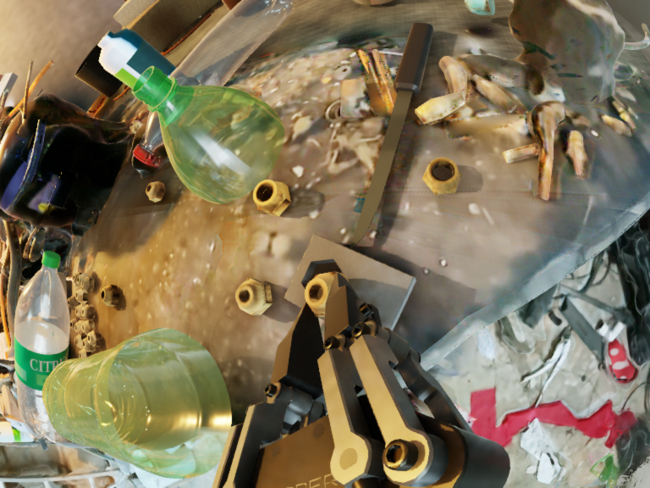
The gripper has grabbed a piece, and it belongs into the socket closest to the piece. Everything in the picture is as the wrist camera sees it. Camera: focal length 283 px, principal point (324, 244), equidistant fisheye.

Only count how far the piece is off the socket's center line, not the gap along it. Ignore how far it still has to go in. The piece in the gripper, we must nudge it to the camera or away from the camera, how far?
Away from the camera, 11.0 mm.

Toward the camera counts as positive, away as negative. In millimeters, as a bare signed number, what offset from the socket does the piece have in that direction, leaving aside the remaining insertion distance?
11.0

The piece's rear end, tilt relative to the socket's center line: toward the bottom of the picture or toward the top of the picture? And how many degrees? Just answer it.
up, 1°

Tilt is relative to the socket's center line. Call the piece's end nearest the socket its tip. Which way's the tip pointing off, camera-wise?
Toward the camera.

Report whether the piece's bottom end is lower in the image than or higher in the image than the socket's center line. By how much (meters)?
lower, 0.0078 m

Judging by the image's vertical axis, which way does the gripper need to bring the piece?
Up
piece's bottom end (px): (335, 296)
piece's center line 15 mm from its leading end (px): (319, 293)
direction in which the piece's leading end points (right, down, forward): [0.60, 0.26, 0.76]
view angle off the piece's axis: 36°
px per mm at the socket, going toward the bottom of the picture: 1.7
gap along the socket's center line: 0.0042 m
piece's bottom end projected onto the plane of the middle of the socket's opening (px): (337, 296)
